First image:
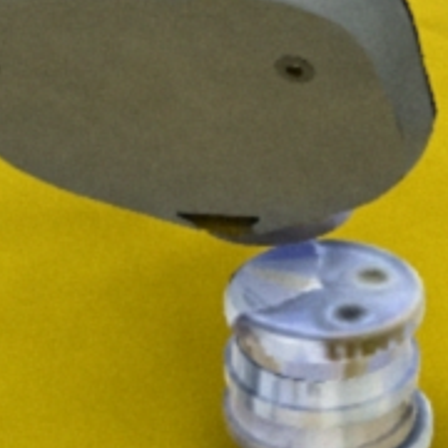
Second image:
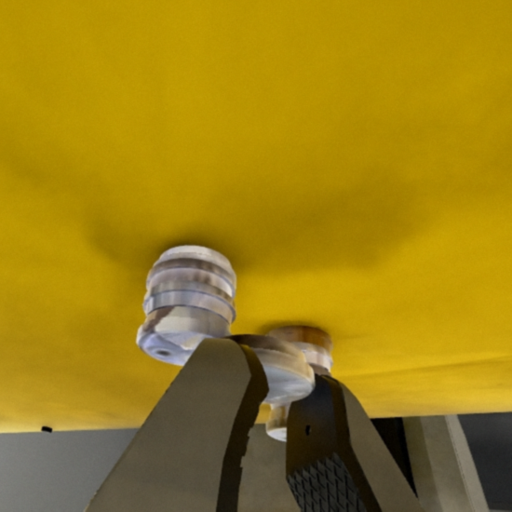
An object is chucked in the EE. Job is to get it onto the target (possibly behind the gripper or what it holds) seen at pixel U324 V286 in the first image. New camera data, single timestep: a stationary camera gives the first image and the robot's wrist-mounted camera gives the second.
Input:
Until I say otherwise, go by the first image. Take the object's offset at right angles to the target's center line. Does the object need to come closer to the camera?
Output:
Yes.
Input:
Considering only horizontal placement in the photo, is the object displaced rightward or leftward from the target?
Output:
It's displaced leftward.
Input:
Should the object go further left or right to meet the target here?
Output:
right
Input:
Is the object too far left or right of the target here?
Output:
left
